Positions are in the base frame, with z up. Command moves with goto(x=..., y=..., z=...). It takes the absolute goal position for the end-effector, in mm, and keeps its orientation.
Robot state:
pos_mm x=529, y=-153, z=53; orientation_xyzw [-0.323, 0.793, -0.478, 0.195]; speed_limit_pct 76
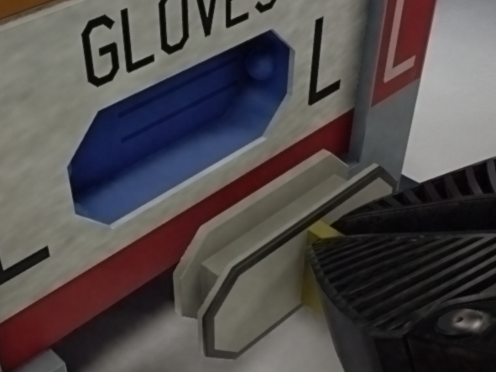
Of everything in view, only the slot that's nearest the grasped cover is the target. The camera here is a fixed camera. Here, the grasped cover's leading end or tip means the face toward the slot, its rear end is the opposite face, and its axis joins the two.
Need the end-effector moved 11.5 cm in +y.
goto(x=529, y=-38, z=53)

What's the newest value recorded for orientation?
[-0.323, 0.793, -0.478, 0.195]
